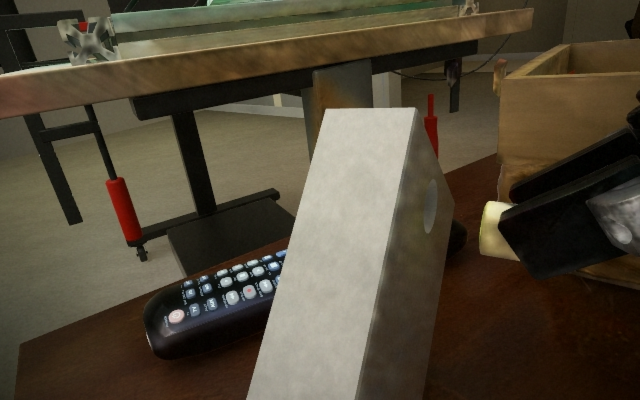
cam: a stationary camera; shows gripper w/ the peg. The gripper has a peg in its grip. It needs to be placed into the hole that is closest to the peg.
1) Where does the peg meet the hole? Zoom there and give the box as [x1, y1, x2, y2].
[390, 160, 520, 290]
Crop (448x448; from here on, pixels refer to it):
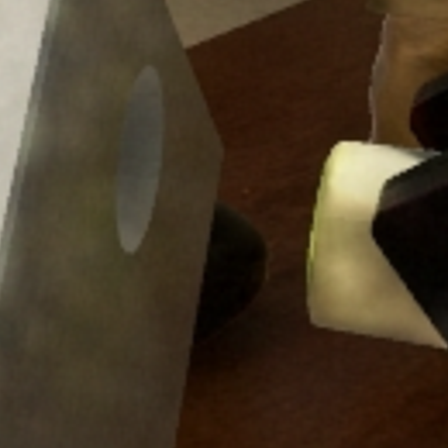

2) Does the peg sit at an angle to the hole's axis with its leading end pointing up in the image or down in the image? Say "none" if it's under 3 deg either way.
none

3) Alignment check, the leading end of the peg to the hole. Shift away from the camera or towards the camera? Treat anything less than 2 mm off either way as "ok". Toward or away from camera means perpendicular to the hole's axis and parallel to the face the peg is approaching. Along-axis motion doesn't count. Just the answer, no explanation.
Towards

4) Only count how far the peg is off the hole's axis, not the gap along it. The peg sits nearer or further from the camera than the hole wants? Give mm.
Further, 4.2 mm.
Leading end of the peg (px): (319, 232)
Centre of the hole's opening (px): (140, 159)
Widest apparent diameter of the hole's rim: 188 px
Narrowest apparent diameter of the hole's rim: 43 px
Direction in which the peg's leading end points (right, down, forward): [-0.88, -0.12, 0.47]
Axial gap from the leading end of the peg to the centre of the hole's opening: 17.2 mm
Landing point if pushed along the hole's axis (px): (144, 210)
